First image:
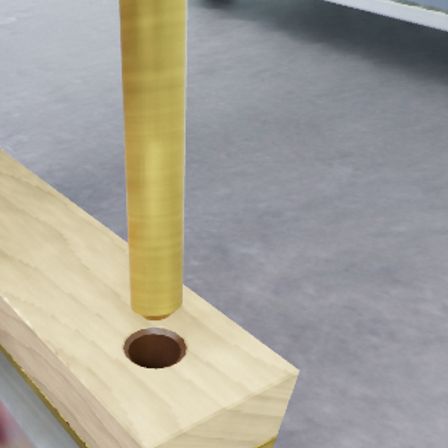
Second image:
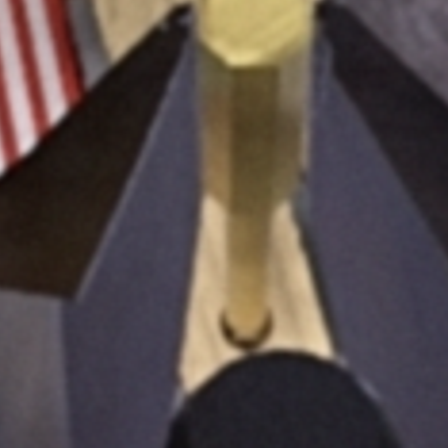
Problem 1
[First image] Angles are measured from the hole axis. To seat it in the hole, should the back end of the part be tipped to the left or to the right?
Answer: right

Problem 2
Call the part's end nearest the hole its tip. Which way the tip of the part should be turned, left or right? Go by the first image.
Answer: It should be turned to the left.

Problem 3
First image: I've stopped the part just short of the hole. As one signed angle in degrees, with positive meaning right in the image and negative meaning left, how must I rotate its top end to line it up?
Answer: 5°

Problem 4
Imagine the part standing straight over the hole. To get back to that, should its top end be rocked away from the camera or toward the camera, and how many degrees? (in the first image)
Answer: Toward the camera, 13 degrees.
